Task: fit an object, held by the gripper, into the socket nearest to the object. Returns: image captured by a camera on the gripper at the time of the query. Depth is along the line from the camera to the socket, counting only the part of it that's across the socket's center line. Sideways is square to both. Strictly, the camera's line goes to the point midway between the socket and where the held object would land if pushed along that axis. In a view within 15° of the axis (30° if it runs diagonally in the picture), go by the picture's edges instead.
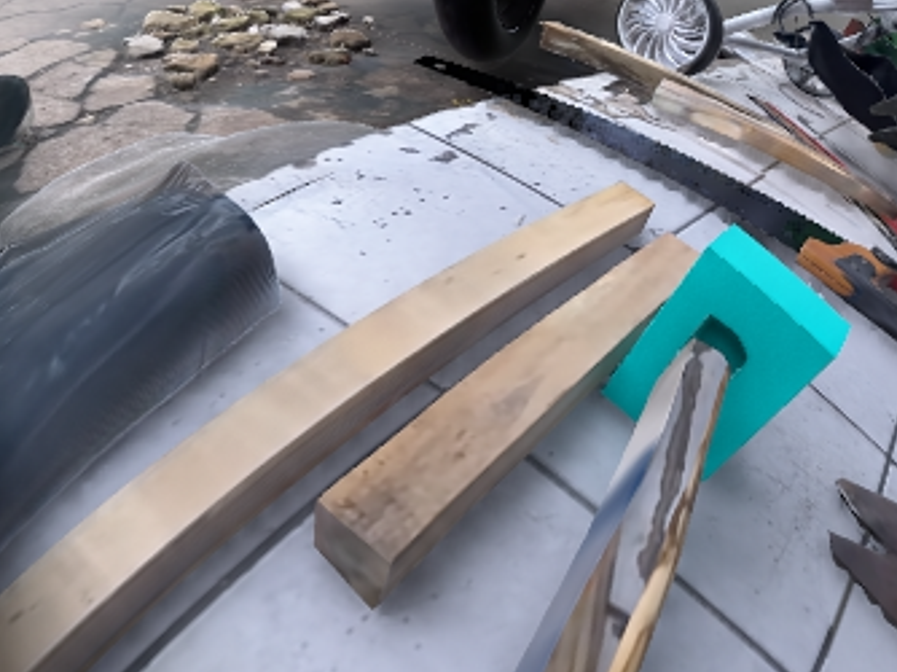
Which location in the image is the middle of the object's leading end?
[695, 373]
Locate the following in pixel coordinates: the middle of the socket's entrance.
[709, 359]
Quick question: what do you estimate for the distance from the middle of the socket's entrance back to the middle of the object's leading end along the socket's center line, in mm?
14.9 mm
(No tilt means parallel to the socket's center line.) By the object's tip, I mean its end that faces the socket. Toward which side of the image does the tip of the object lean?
Left
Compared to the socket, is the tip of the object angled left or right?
Left.
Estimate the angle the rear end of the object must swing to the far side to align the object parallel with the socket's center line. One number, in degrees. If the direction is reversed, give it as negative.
-7
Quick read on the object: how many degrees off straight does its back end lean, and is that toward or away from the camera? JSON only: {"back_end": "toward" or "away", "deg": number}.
{"back_end": "away", "deg": 7}
